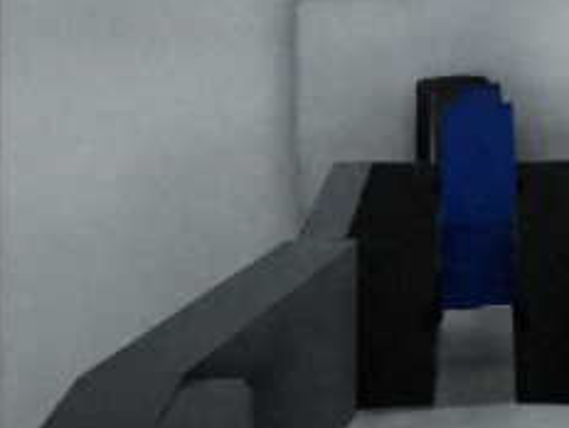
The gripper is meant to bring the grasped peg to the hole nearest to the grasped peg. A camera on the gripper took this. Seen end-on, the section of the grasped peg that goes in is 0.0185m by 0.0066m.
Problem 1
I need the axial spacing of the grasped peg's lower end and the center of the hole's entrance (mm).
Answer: 1 mm
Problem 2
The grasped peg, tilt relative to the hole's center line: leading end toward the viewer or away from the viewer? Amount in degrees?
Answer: Toward, 1°
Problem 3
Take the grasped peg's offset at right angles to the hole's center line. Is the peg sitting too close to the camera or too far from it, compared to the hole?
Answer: Too close
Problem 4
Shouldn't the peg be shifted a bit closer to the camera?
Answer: No
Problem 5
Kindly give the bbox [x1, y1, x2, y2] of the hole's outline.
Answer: [429, 89, 477, 214]
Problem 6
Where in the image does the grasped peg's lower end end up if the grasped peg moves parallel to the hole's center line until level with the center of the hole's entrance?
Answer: [480, 136]
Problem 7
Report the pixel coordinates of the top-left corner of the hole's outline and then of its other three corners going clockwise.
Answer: [429, 91], [476, 89], [477, 211], [430, 214]
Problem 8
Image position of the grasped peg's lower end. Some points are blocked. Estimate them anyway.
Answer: [481, 140]
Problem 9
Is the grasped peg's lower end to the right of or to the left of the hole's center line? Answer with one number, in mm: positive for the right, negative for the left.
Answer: +4
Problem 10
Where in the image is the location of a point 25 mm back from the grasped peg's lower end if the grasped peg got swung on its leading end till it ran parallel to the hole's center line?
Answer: [487, 250]
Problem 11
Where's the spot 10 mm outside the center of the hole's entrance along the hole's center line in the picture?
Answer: [452, 188]
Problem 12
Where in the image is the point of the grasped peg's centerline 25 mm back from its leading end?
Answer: [479, 255]
